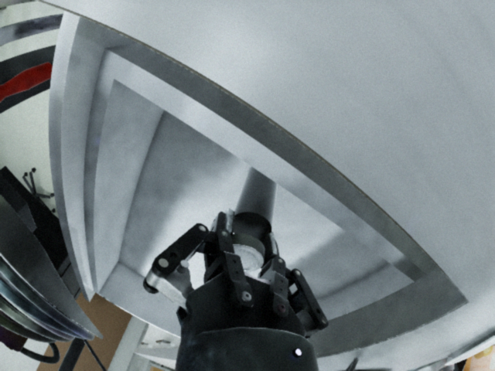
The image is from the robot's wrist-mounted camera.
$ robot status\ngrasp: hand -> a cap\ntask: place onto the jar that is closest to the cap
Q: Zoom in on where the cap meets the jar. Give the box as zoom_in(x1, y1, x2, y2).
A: zoom_in(200, 180, 300, 280)
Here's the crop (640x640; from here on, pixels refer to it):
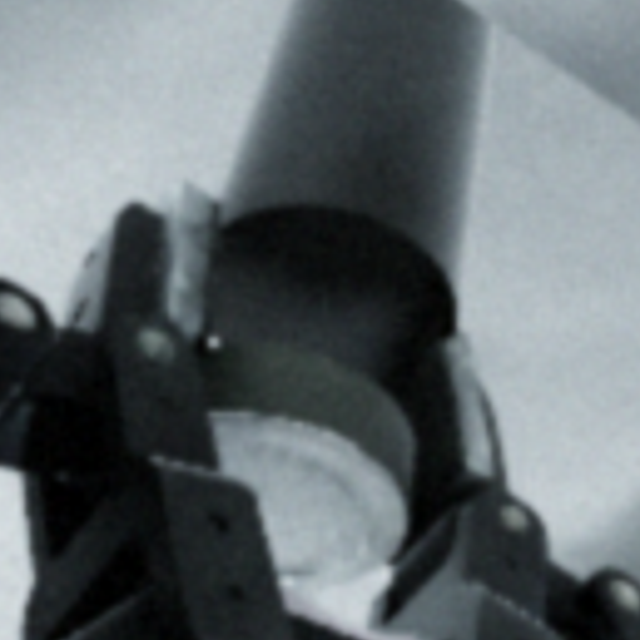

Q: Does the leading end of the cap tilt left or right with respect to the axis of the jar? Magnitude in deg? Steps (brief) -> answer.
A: Leading end at (267, 439)
10 mm back along its center line: (258, 497)
If it were straight, that would be at (253, 496)
The difference has a component of 5.0 px right
At about 7.49 px/mm, that's 5.0 / 7.49 = 0.7 mm
Its rear end leans asin(0.7 / 10) = 4° that way, so its leading end points left
Answer: Left, 4°

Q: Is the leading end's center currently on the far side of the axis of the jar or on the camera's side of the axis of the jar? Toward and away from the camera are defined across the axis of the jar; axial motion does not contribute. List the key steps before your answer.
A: Leading end at (267, 439), jar at (322, 306)
Gap along the axis ≈ 23.4 mm
Pushed straight on, it lands at (299, 318)
Its miss has a component of 17.5 px away from the camera
Scale that way ≈ 4.49 px/mm
Offset = 17.5 / 4.49 = 3.9 mm
Answer: Far side

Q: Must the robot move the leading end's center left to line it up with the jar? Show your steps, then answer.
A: Leading end at (267, 439), jar at (322, 306)
Gap along the axis ≈ 23.4 mm
Pushed straight on, it lands at (299, 318)
Its miss has a component of 20.2 px left
Scale that way ≈ 6.73 px/mm
Offset = 20.2 / 6.73 = 3.0 mm
Answer: No
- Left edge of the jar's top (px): (189, 273)
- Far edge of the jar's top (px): (301, 389)
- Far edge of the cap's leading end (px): (249, 517)
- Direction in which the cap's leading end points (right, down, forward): [0.12, -0.58, 0.80]
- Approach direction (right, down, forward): [0.18, -0.57, 0.80]
